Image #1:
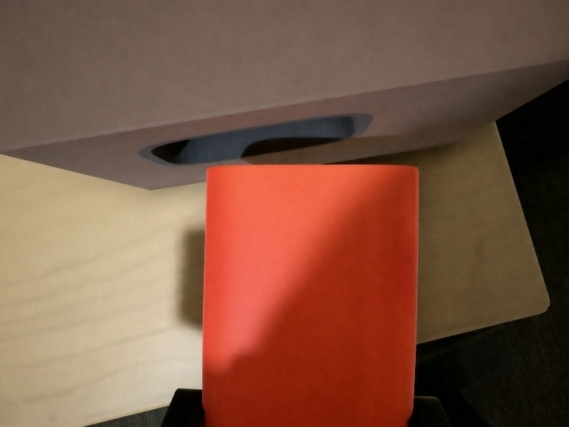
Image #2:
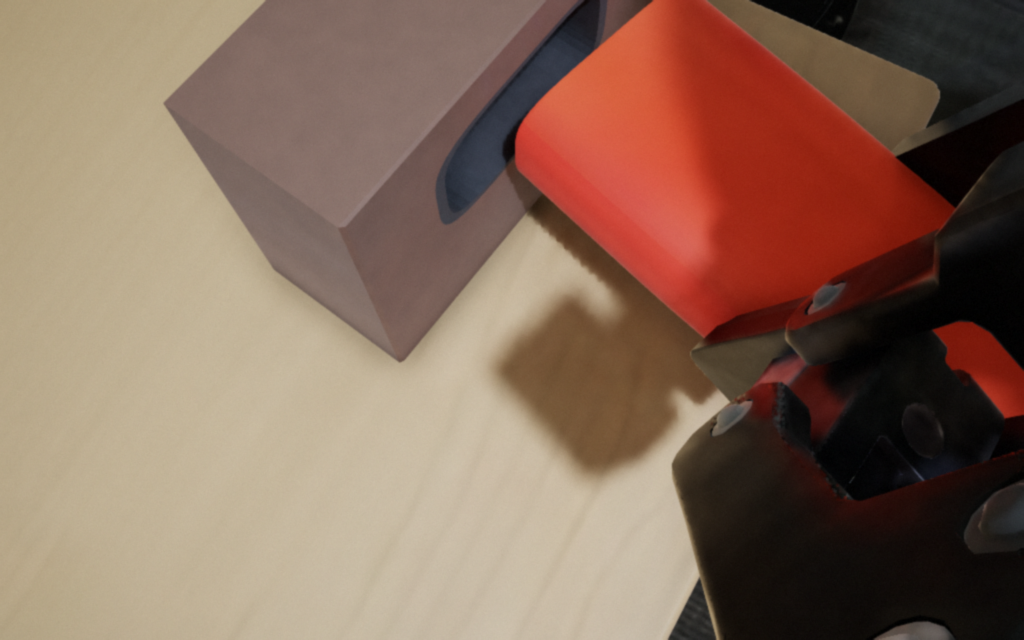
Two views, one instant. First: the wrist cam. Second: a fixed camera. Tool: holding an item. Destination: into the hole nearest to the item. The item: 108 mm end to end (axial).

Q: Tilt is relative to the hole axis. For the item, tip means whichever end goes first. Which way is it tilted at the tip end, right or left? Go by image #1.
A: right

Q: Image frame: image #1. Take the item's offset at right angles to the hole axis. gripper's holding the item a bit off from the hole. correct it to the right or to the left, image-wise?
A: to the left

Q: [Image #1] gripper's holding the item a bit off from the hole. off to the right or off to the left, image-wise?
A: to the right

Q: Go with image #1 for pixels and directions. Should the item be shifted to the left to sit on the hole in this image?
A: Yes

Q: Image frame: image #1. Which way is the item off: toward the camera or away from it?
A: Toward the camera, 3.7 mm.
